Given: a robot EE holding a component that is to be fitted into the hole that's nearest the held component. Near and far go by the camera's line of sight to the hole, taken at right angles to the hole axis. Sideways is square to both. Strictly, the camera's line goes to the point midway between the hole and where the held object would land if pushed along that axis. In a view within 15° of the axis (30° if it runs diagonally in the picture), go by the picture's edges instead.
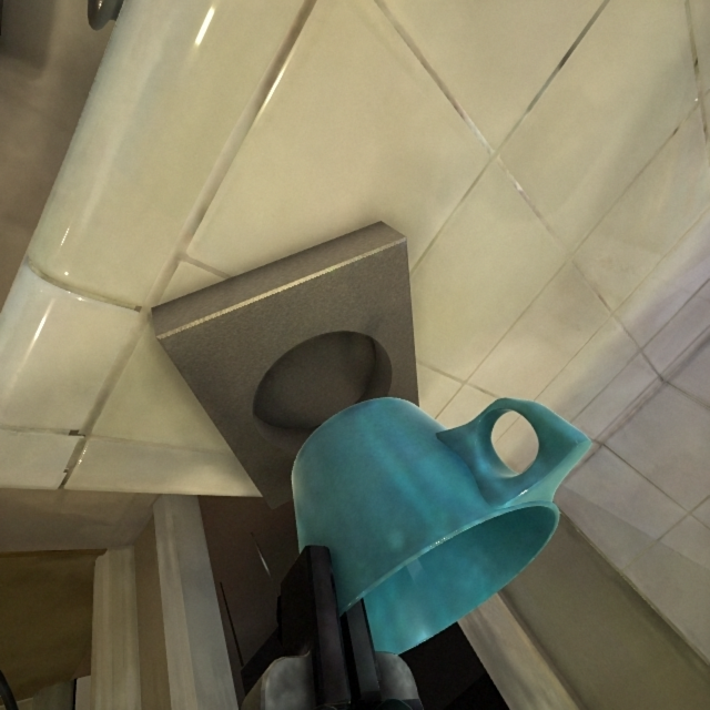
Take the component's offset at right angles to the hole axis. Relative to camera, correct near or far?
Near
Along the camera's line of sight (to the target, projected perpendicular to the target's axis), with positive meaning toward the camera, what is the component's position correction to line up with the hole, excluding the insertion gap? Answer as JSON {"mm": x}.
{"mm": 5}
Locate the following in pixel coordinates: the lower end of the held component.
[362, 451]
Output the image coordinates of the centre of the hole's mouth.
[328, 396]
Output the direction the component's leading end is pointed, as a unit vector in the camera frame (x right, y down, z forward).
[-0.42, -0.56, 0.71]
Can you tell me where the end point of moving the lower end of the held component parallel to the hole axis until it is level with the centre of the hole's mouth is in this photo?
[331, 402]
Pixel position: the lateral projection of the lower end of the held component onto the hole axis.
[359, 446]
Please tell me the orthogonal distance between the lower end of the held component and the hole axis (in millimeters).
5 mm
